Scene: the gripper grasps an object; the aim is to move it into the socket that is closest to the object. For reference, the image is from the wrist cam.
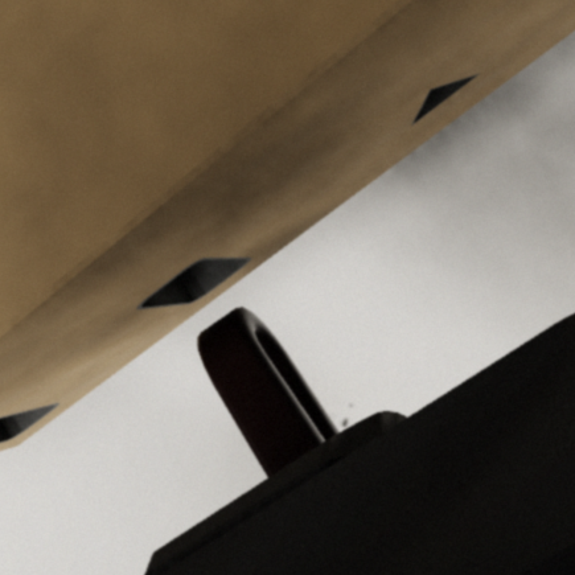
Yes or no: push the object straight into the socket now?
No. Twist the object 8° anticlockwise, as seen from its tail end. Move the object 2.0 mm away from the viewer. Then push it straight in.

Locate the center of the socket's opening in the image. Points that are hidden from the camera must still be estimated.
(196, 282)

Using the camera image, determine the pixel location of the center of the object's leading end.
(220, 318)

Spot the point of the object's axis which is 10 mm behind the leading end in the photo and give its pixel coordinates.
(258, 379)

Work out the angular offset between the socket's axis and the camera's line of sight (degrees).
78°

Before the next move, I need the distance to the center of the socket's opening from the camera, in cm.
14.2 cm

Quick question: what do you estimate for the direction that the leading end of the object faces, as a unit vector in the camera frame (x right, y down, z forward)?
[-0.52, -0.84, 0.11]

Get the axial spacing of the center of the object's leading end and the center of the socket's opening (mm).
6.5 mm

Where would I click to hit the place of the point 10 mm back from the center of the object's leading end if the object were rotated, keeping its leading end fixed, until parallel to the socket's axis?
(258, 379)

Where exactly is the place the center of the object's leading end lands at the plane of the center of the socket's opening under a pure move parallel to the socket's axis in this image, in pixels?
(195, 279)
